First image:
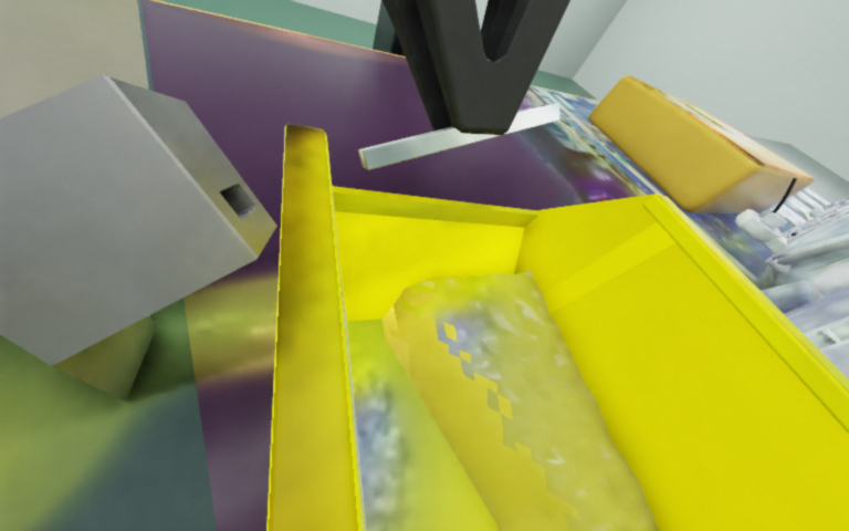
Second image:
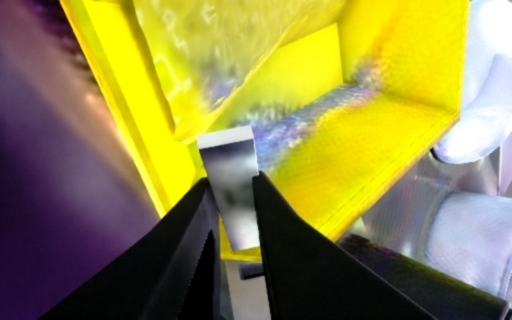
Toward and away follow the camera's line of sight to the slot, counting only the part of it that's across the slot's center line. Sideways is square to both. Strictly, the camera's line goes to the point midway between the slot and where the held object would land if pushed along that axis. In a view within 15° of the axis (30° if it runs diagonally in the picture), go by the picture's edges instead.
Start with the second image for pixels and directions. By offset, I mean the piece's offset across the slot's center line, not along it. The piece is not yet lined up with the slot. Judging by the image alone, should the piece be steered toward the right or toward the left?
Toward the right
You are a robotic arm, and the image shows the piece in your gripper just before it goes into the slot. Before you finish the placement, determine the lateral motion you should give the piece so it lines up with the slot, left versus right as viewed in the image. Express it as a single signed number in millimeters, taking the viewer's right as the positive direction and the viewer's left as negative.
+1.7 mm
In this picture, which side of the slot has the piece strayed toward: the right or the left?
It has strayed toward the left.
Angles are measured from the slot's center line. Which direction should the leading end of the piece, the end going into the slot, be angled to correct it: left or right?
left
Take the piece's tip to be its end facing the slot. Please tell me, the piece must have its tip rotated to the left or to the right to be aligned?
To the left.
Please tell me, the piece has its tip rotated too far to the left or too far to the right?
Too far to the right.
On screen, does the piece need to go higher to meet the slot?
No
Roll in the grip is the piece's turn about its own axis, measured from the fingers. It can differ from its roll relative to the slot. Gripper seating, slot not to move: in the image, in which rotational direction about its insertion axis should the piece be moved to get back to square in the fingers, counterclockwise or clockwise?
Clockwise
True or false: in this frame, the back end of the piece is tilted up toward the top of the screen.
True
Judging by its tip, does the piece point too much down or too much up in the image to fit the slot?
down
